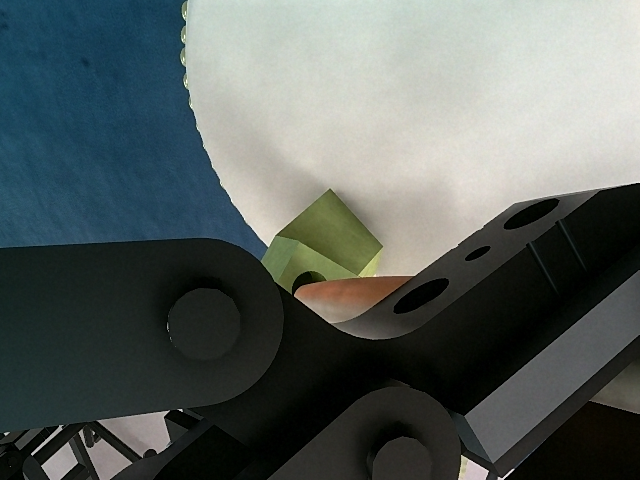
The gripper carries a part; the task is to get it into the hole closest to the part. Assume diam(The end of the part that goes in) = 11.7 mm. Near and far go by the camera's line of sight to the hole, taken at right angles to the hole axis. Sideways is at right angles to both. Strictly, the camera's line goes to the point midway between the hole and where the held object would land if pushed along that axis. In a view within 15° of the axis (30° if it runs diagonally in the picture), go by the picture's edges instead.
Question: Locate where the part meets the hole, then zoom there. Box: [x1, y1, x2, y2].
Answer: [260, 250, 360, 350]
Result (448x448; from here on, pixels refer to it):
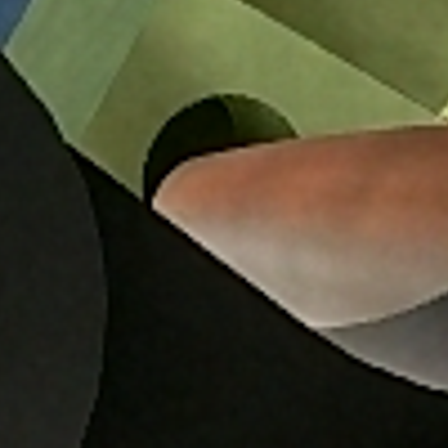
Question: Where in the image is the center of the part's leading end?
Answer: (205, 220)
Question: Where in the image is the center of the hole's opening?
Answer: (225, 180)
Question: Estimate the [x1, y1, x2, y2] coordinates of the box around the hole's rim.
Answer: [142, 94, 307, 266]
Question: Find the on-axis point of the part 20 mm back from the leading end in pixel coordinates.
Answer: (301, 233)
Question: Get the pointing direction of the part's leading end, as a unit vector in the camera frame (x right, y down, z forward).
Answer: [-0.33, 0.05, 0.94]
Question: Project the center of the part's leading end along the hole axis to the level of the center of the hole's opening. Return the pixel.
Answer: (196, 215)
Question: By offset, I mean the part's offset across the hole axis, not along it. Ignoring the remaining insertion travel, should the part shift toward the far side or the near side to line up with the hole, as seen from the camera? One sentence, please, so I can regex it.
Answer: It should shift toward the far side.
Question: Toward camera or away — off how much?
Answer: 0.8 mm toward the camera.
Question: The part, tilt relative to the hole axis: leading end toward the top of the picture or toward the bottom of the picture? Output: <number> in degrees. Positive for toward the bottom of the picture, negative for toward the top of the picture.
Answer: +6
